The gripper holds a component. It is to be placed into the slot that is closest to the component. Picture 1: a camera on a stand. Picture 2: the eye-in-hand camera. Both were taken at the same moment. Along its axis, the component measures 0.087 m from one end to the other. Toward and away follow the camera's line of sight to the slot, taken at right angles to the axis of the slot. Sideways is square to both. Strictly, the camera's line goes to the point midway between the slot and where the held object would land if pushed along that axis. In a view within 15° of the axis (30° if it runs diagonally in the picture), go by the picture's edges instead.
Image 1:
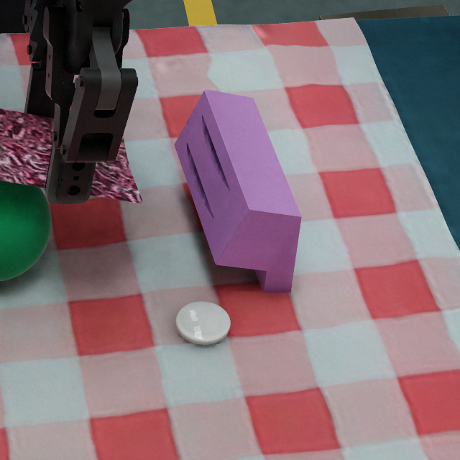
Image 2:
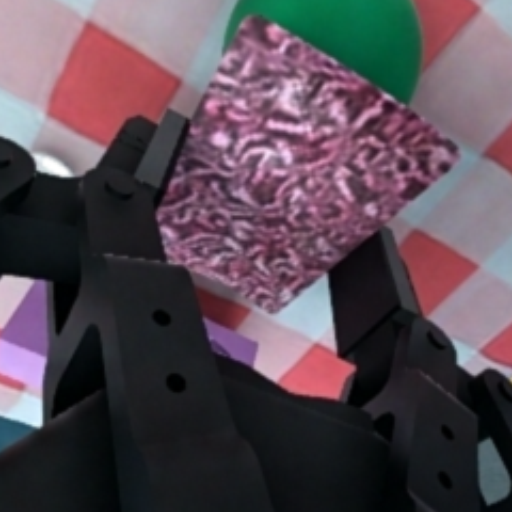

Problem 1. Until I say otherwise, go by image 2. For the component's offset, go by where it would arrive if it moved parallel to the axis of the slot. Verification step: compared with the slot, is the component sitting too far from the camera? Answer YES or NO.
NO
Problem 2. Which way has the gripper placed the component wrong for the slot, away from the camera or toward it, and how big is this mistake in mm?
Toward the camera, 3.8 mm.
